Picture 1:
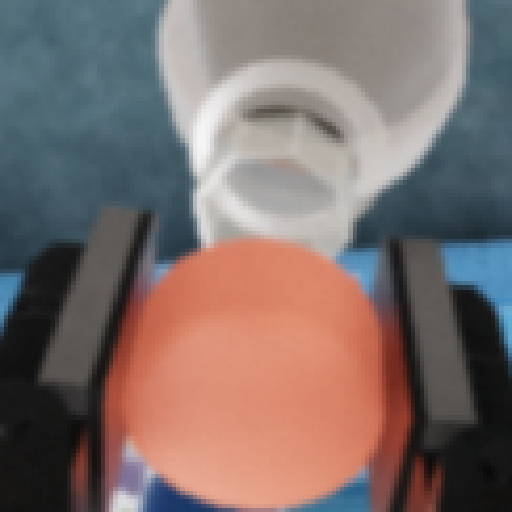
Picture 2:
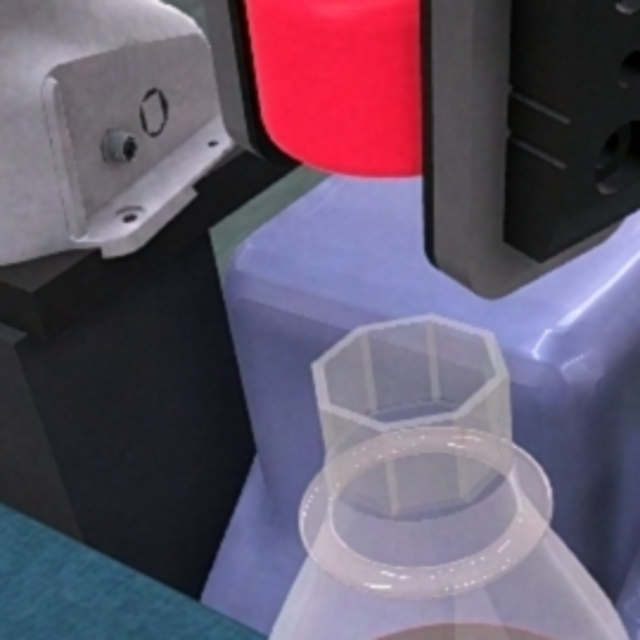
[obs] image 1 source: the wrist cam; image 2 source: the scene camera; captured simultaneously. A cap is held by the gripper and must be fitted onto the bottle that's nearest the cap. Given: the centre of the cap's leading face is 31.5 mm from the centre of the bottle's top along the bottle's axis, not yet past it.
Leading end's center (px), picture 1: [259, 335]
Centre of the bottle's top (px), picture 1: [272, 219]
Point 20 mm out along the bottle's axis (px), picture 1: [255, 295]
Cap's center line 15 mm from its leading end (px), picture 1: [252, 414]
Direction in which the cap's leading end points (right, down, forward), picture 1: [0.02, -0.57, 0.82]
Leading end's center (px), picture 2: [406, 111]
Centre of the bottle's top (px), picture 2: [407, 369]
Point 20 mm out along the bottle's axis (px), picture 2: [390, 216]
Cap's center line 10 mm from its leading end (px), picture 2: [401, 13]
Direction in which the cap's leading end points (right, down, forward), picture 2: [0.12, 0.69, 0.71]
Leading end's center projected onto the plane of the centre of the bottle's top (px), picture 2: [430, 366]
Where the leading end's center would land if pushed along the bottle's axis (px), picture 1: [285, 208]

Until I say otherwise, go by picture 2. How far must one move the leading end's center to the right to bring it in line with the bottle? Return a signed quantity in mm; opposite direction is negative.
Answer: -3

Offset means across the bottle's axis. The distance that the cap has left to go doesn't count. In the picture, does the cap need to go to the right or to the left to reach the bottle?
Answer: It needs to go to the left.

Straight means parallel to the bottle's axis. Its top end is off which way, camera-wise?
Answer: Toward the camera.

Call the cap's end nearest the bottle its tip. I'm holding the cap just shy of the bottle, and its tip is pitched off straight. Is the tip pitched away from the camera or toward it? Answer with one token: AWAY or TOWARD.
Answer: AWAY

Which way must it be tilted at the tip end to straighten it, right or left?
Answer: right

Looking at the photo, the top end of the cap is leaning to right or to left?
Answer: right
